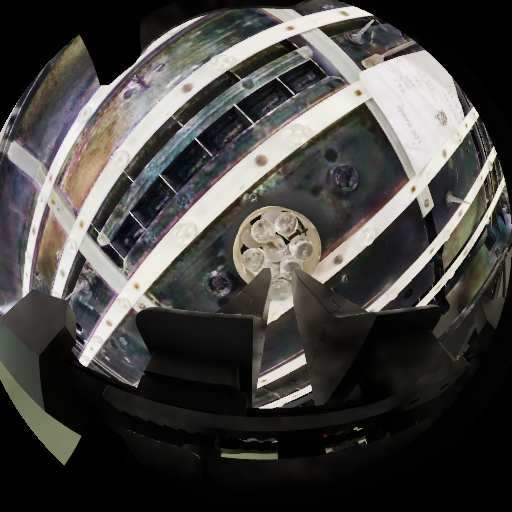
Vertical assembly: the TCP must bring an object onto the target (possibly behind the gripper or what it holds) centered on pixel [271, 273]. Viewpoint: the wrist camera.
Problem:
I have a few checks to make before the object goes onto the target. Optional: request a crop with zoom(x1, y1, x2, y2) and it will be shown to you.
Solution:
zoom(210, 220, 310, 320)
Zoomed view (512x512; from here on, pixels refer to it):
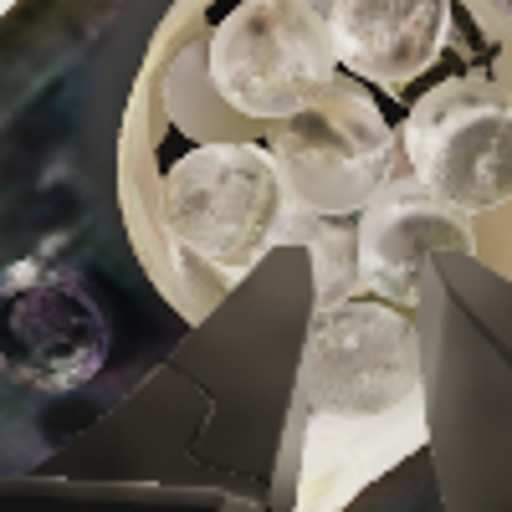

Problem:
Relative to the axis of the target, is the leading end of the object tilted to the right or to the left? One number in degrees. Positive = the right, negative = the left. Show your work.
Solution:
Leading end at [356, 357]
10 mm back along its center line: [364, 408]
If it were straight, that would be at [370, 404]
The difference has a component of 7.7 px to the left
At about 9.14 px/mm, that's 7.7 / 9.14 = 0.8 mm
Its rear end leans asin(0.8 / 10) = 5° that way, so its leading end points to the right
So: 5

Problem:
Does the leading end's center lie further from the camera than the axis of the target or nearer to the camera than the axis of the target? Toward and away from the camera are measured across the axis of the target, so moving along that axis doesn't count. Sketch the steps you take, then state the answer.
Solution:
Leading end at [356, 357], target at [312, 272]
Gap along the axis ≈ 17.5 mm
Pushed straight on, it lands at [335, 291]
Its miss has a component of 24.9 px further from the camera
Scale that way ≈ 6.67 px/mm
Offset = 24.9 / 6.67 = 3.7 mm
So: further

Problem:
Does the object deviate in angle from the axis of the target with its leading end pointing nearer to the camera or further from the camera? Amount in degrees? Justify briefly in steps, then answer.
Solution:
Leading end at [356, 357]
10 mm back along its center line: [364, 408]
If it were straight, that would be at [370, 404]
The difference has a component of 2.6 px further from the camera
At about 7.4 px/mm, that's 2.6 / 7.4 = 0.4 mm
Its rear end leans asin(0.4 / 10) = 2° that way, so its leading end points nearer to the camera
So: 2 degrees nearer
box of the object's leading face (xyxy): [289, 300, 422, 410]
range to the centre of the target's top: 13.2 cm
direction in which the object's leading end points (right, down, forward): [0.02, -0.41, 0.91]
